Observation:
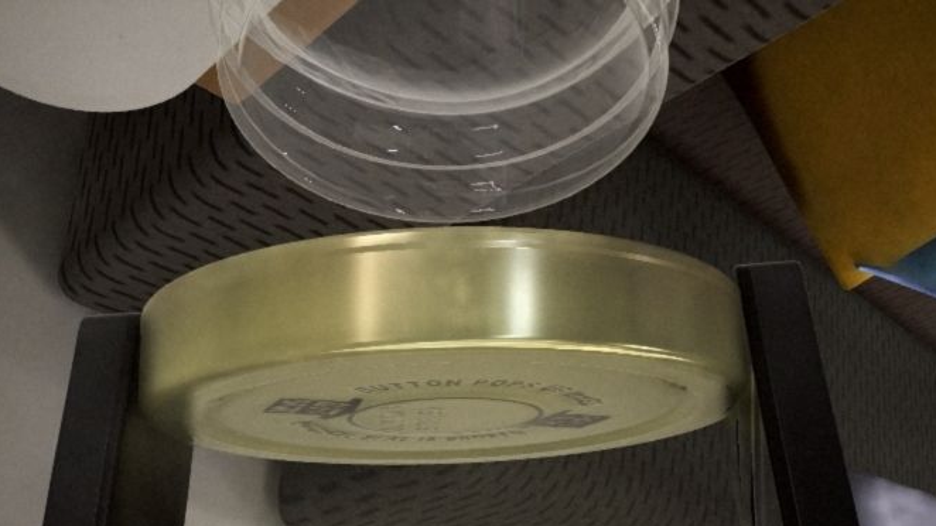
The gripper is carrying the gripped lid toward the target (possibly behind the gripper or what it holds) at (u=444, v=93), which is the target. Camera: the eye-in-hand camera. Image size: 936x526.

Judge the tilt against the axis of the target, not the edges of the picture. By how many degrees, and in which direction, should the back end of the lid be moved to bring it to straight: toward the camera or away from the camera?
16°, toward the camera

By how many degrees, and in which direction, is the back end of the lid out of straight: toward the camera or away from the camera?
16°, away from the camera

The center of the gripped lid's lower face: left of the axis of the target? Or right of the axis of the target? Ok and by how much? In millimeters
0 mm

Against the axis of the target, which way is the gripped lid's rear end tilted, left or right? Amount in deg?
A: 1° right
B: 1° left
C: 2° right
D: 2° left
C

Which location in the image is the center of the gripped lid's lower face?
[445, 327]

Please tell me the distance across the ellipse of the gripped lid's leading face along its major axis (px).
603 px

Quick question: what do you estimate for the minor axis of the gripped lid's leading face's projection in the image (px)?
164 px

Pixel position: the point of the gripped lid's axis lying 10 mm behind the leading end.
[448, 414]

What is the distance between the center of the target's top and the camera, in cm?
14.8 cm

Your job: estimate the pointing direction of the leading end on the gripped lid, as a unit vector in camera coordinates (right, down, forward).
[-0.04, -0.96, 0.28]

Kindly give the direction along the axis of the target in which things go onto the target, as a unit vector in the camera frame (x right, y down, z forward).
[-0.02, -0.85, 0.53]

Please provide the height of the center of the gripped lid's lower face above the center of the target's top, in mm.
36 mm

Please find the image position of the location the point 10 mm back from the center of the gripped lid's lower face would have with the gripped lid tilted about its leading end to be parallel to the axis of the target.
[445, 406]

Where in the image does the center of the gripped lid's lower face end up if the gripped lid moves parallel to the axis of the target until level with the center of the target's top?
[446, 90]
